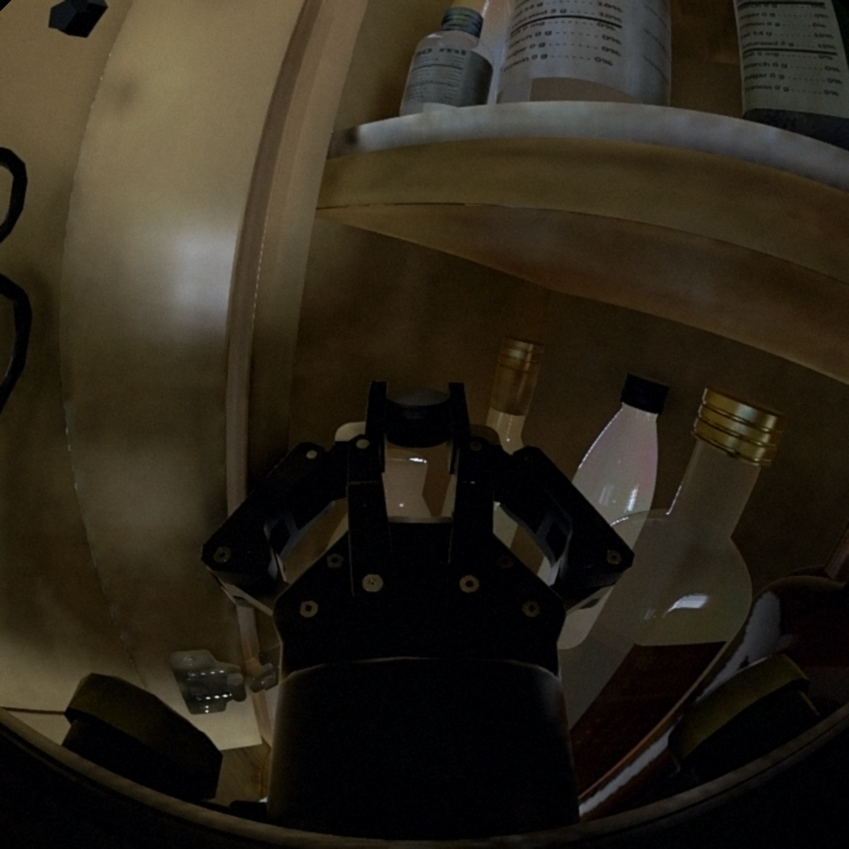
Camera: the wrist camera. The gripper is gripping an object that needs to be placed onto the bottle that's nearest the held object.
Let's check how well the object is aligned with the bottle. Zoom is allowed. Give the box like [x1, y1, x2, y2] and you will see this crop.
[340, 360, 490, 510]
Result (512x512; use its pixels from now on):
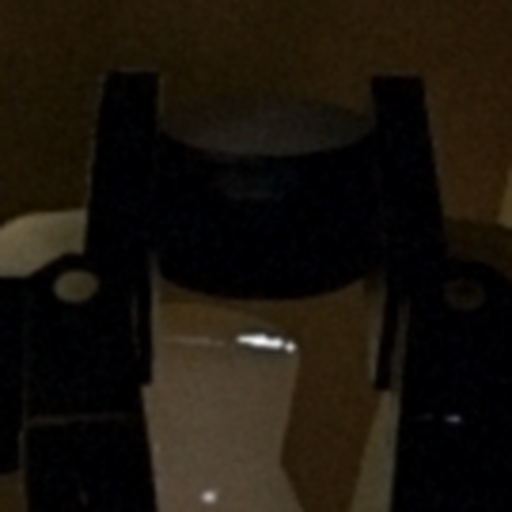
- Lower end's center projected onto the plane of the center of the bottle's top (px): (243, 346)

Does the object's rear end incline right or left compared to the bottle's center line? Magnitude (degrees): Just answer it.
Left, 8°

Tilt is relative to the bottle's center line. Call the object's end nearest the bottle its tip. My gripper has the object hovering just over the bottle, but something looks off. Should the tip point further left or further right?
Further left.
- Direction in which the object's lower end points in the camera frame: [-0.03, 0.94, 0.35]
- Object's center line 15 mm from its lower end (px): (262, 151)

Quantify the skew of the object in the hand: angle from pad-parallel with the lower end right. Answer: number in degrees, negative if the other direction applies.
0
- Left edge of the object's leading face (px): (149, 253)
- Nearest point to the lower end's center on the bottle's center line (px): (225, 252)
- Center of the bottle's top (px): (209, 341)

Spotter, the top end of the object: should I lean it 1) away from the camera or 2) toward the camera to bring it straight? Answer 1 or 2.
1

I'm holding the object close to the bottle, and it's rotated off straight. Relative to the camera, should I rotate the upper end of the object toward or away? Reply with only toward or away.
away
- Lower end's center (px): (259, 257)
